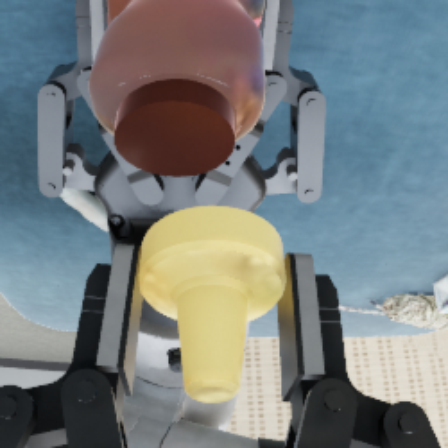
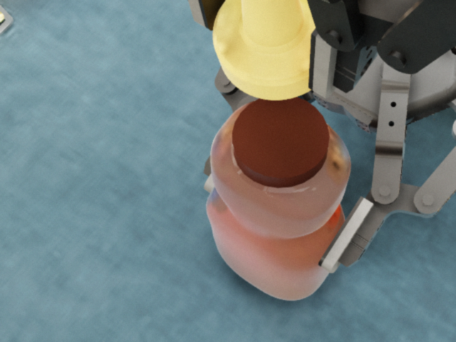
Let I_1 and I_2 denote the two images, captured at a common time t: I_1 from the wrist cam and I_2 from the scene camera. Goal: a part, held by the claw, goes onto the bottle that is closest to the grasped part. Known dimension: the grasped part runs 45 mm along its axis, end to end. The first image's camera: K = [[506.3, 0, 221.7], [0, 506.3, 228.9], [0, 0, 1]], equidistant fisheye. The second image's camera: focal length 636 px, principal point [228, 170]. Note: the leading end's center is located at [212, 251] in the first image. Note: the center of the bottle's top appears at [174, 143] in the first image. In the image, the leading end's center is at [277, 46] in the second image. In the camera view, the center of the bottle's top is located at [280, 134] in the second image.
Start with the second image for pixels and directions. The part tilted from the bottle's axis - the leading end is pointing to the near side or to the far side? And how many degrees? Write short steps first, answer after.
If it were straight, the part would be seen about 38° from end-on
It's seen about 29° from end-on
Its rear end leans 38 - 29 = 9° to the near side, so its leading end points to the far side
Final answer: far side, 9 deg

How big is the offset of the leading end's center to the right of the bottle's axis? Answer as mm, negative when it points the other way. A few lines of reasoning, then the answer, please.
Leading end at [277, 46], bottle at [280, 134]
Gap along the axis ≈ 28.6 mm
Pushed straight on, it lands at [275, 92]
Its miss has a component of 6.9 px left
Scale that way ≈ 2.62 px/mm
Offset = 6.9 / 2.62 = 2.6 mm
Final answer: -2.6

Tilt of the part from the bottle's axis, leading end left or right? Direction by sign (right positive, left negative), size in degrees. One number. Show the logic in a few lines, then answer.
Leading end at [277, 46]
20 mm back along its center line: [274, 15]
If it were straight, that would be at [279, 7]
The difference has a component of 4.8 px left
At about 3.12 px/mm, that's 4.8 / 3.12 = 1.5 mm
Its rear end leans asin(1.5 / 20) = 4° that way, so its leading end points right
Final answer: 4

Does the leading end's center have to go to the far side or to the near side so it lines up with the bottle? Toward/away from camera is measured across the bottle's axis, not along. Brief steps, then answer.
The second image: leading end at [277, 46], bottle at [280, 134]
The first image: leading end at [212, 251], bottle at [174, 143]
Let g be the gap along the axis, d the offset away from the second image's camera, and s the offset to the right in the second image
s ≈ -2.6 mm
In the second image it looks 30.7 mm out along the axis: 0.5 g + 0.86 d + 0.01 s = 30.7
In the first image it looks 31.1 mm out along the axis: 0.78 g + 0.51 d + 0.35 s = 31.1
Solving: g = 28.5 mm, d = 19.1 mm
Final answer: near side
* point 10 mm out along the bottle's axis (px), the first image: [172, 170]
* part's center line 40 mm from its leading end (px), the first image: [210, 378]
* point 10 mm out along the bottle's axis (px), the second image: [281, 120]
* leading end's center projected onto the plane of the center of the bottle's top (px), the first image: [212, 172]
